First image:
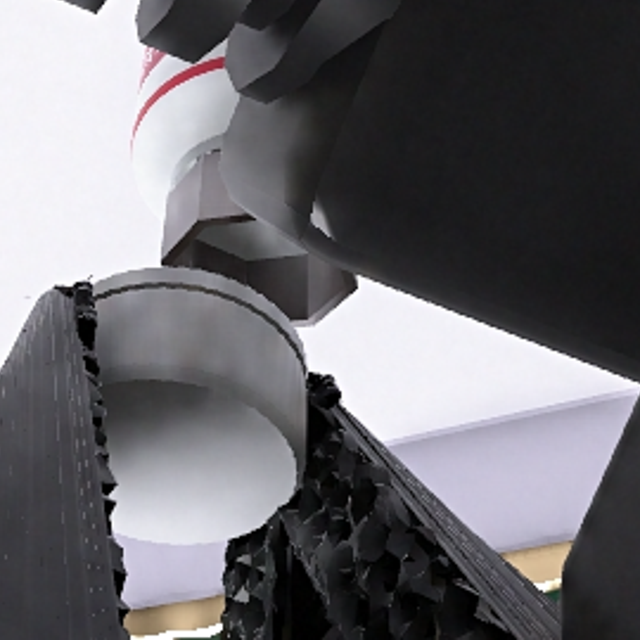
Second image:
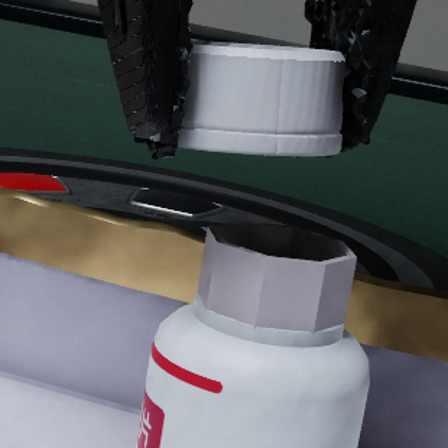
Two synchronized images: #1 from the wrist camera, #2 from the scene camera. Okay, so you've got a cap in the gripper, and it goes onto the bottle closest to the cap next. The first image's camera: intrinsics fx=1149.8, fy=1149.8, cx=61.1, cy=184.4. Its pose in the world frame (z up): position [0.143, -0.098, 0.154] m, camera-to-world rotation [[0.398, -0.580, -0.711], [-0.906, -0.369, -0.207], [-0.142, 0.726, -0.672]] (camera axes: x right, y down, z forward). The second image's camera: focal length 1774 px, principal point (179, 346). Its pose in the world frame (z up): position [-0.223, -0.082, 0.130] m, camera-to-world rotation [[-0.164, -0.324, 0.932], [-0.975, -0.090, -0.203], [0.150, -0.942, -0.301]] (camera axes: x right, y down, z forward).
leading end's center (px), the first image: (175, 359)
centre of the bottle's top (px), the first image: (258, 275)
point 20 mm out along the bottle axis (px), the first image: (253, 413)
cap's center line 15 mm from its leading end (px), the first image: (164, 465)
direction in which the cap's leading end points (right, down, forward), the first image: [0.15, -0.62, 0.77]
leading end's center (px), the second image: (244, 146)
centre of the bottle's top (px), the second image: (281, 241)
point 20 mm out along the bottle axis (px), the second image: (303, 118)
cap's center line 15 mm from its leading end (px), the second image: (251, 48)
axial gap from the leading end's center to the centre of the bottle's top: 15 mm
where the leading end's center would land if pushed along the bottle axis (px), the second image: (229, 239)
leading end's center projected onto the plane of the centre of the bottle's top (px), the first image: (184, 259)
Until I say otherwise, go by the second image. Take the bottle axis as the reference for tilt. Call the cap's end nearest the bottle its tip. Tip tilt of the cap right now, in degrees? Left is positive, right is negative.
-5°
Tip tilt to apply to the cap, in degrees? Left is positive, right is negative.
+5°
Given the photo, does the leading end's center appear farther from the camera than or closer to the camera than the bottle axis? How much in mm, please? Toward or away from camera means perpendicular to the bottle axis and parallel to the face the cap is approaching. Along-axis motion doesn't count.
closer, 5 mm
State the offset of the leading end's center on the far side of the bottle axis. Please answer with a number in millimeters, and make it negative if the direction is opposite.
-5
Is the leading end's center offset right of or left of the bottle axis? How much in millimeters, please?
left, 8 mm
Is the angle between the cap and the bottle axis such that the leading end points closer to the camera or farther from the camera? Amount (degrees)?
closer, 6°
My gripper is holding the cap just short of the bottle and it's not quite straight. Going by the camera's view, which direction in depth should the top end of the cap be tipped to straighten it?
Toward the camera
